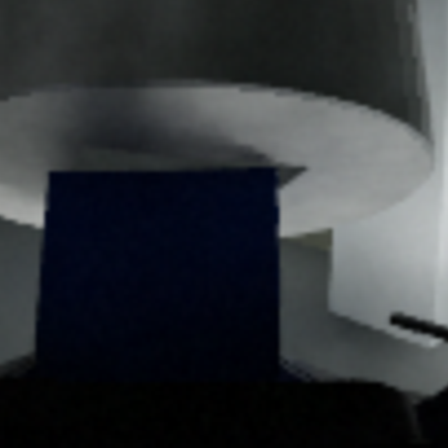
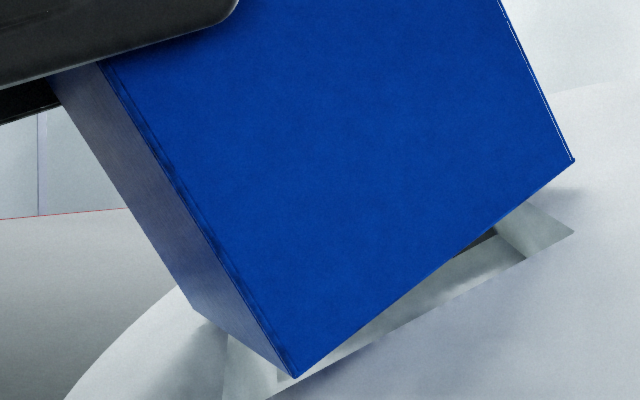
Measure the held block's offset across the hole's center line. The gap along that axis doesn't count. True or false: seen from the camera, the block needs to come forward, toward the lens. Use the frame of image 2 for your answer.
True
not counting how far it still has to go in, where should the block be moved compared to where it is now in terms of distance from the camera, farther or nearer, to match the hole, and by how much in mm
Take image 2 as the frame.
nearer, 0.9 mm
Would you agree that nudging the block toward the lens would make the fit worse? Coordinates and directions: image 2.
No
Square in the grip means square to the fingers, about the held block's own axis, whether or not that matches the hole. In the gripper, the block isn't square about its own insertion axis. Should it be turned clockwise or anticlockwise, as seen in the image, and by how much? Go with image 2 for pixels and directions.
clockwise, 8°
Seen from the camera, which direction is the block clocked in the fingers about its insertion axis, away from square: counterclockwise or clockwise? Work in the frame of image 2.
counterclockwise
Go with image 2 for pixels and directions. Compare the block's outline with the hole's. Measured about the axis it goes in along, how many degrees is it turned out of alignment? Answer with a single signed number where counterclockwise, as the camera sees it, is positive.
+22 degrees
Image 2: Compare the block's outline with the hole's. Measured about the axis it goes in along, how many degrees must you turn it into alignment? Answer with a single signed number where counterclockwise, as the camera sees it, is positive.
-22 degrees
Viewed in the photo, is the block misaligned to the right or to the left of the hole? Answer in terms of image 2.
Right
